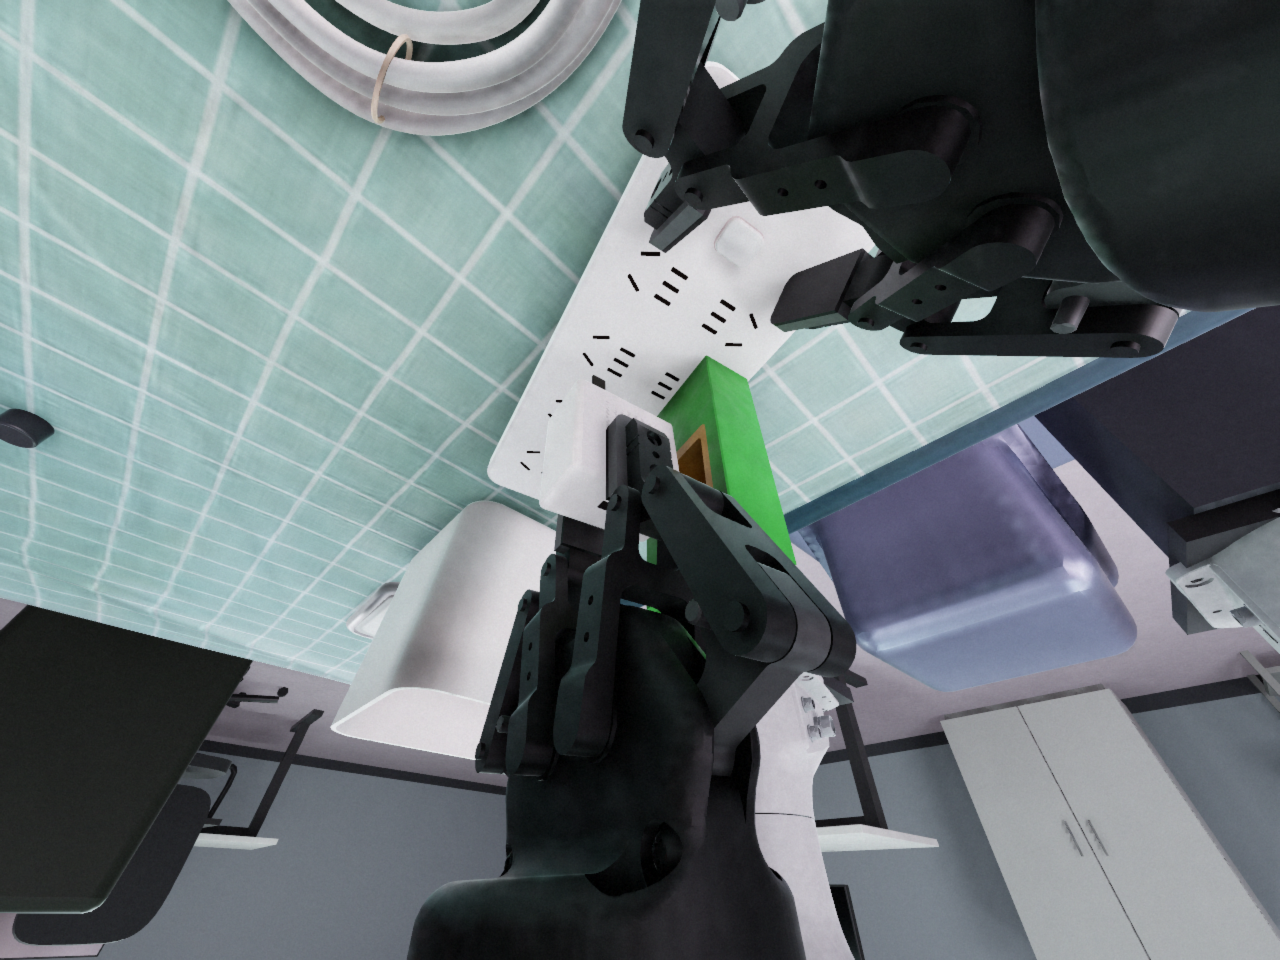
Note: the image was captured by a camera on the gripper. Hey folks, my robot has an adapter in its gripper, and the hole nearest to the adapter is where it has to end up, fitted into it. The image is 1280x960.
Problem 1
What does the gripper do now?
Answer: Tilt the adapter's back end 7 degrees away from the camera, pivoting on its leading end. Move the adapter 3 mm down in the image and 18 mm toward the camera. Then slide it straight in.
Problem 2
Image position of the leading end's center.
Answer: [659, 482]
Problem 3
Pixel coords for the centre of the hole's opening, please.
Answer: [682, 500]
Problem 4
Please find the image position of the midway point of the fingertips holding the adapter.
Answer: [610, 468]
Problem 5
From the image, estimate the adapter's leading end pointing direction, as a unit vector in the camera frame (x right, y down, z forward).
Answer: [0.81, 0.34, 0.47]
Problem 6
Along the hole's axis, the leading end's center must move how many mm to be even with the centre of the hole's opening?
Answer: 4 mm
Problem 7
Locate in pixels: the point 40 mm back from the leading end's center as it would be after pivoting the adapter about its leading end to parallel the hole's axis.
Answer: [573, 444]
